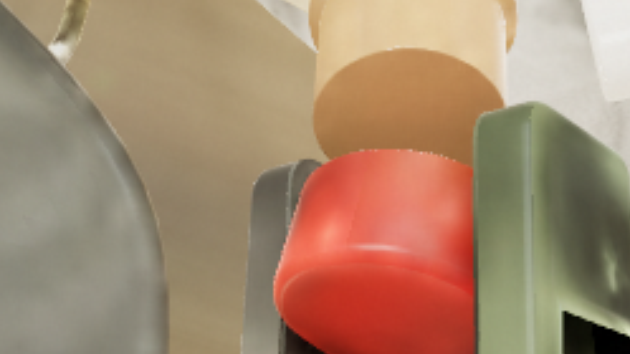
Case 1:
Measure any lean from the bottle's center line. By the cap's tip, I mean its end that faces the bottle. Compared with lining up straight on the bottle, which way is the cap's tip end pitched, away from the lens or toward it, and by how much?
Toward the lens, 10°

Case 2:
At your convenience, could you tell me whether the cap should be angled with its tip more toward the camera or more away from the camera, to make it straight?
Away

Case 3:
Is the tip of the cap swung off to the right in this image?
Yes.
